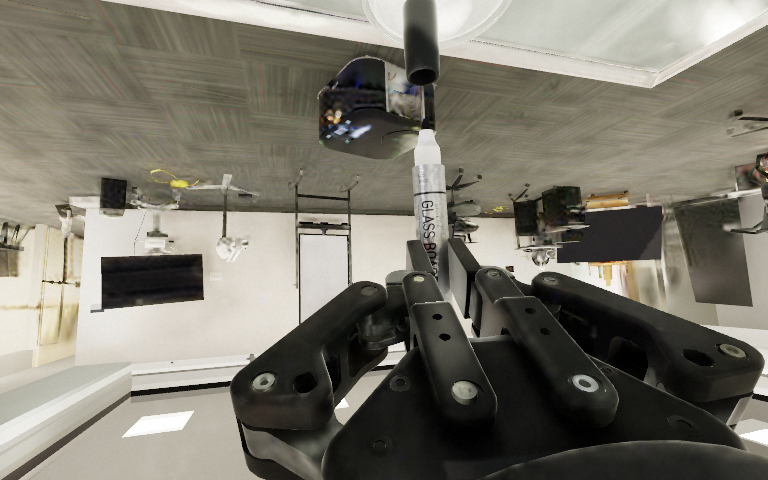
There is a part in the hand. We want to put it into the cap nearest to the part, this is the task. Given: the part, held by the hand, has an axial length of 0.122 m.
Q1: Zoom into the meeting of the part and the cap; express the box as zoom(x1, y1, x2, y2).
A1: zoom(350, 30, 510, 190)
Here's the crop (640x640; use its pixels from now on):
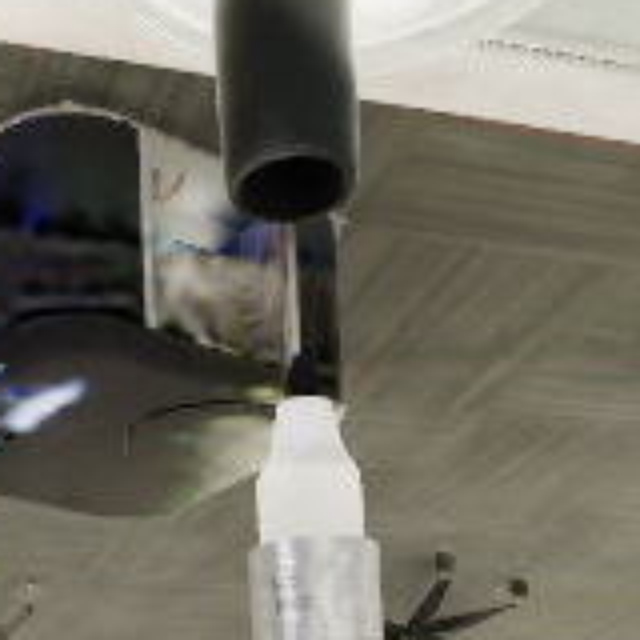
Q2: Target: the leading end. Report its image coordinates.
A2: [300, 353]
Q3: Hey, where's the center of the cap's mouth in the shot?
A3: [292, 189]
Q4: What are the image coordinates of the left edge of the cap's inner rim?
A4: [237, 195]
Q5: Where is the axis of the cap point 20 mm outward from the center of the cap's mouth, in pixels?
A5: [300, 343]
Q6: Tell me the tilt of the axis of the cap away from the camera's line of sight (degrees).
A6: 58°
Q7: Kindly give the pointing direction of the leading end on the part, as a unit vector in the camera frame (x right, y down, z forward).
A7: [-0.06, -1.00, 0.03]
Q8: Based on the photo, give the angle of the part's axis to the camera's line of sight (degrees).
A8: 70°
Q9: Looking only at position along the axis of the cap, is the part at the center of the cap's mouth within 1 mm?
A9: no
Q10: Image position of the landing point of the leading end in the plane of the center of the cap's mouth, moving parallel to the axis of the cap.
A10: [292, 197]
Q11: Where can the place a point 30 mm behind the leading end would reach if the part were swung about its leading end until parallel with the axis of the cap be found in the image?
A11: [313, 591]
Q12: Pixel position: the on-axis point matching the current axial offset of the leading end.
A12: [300, 346]
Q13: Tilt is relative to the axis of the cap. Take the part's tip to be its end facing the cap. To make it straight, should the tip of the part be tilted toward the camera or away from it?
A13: The tip should be tilted 6° away from the camera.
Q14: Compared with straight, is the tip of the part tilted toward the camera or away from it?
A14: The tip is tilted 6° toward the camera.
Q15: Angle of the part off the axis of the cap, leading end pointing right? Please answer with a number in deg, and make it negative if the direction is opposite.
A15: 0
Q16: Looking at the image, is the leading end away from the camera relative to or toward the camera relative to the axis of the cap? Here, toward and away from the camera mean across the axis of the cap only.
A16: away
